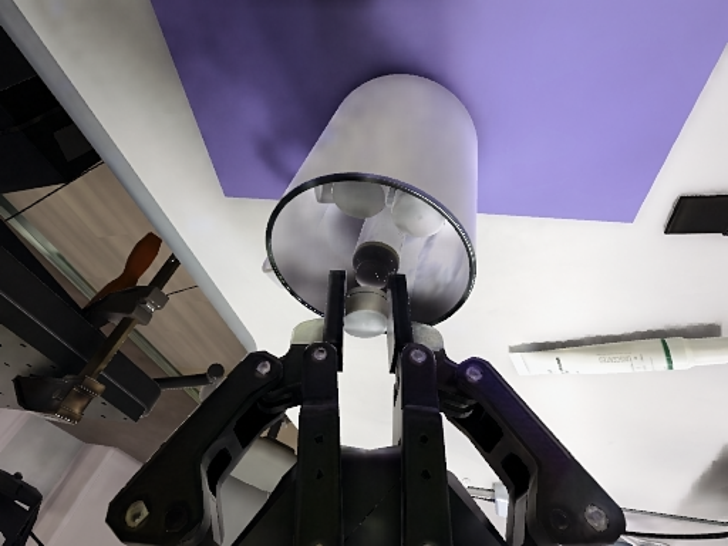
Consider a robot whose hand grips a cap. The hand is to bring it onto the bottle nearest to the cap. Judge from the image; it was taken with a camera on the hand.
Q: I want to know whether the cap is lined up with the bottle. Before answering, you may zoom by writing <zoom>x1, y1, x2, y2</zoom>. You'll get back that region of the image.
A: <zoom>280, 220, 430, 370</zoom>
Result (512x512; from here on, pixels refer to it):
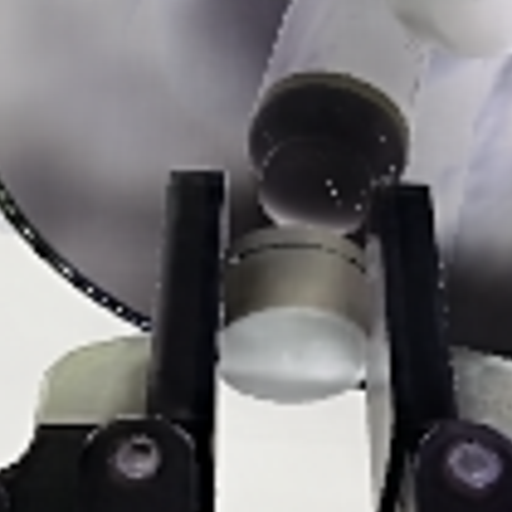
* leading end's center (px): (291, 276)
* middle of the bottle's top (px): (312, 199)
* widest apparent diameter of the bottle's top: 112 px
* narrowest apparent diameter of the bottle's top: 76 px
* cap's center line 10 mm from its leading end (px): (292, 337)
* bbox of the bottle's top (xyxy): [257, 158, 368, 238]
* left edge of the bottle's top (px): (258, 184)
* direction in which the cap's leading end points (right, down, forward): [0.00, -0.73, 0.69]
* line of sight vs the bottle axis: 47°
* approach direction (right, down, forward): [0.21, -0.70, 0.69]
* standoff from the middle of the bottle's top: 16 mm
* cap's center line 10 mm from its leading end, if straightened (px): (275, 334)
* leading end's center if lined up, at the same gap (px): (289, 283)
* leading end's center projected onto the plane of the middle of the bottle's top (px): (315, 192)
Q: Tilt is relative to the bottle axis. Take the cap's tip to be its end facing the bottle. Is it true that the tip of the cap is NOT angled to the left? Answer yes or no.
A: no
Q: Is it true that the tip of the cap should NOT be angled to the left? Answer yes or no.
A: yes
